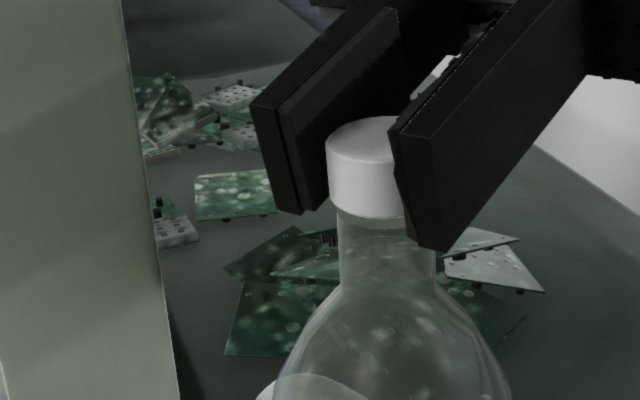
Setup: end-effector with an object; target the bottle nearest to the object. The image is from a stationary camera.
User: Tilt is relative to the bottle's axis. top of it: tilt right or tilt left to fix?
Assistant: right
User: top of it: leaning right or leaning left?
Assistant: left
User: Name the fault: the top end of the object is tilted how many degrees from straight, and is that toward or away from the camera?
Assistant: 2 degrees toward the camera
